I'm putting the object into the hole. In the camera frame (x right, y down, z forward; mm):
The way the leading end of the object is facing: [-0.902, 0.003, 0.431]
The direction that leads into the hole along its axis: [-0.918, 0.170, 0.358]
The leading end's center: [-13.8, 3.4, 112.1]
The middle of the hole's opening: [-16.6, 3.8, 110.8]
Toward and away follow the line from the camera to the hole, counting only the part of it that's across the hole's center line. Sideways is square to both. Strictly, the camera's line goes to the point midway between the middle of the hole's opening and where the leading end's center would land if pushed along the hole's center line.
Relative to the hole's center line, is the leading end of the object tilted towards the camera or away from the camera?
away

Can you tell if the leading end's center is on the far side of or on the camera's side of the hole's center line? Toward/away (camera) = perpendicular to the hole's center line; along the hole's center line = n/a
far side

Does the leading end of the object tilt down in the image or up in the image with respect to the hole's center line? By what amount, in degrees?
up, 9°
